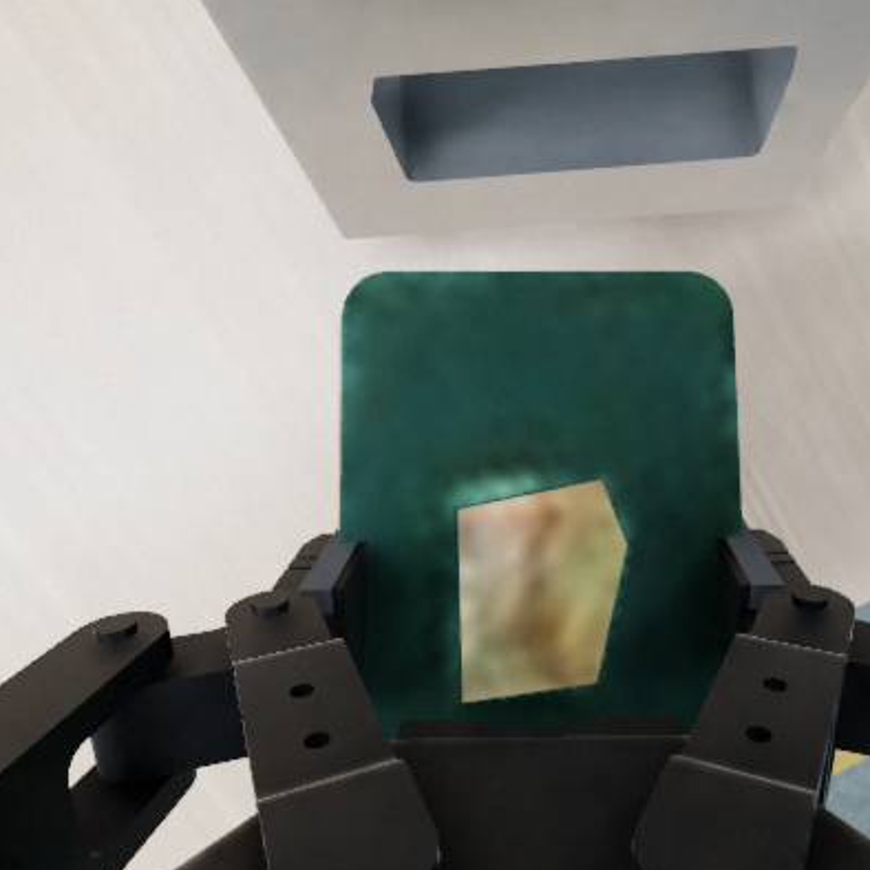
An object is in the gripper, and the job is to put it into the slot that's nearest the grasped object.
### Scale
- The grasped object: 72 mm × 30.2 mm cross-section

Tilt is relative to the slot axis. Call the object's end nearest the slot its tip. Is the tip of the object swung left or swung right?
It's swung right.
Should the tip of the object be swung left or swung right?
It should be swung left.
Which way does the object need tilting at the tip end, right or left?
Left
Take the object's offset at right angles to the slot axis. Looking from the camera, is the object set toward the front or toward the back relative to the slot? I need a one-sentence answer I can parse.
It is set toward the back.
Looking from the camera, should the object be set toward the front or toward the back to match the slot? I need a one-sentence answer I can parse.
It should be set toward the front.
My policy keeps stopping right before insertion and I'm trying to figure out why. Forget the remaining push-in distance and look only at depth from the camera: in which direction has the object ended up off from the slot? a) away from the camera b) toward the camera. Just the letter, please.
a
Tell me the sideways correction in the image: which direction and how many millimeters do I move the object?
Right, 11.8 mm
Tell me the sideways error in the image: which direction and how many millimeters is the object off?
Left, 11.8 mm
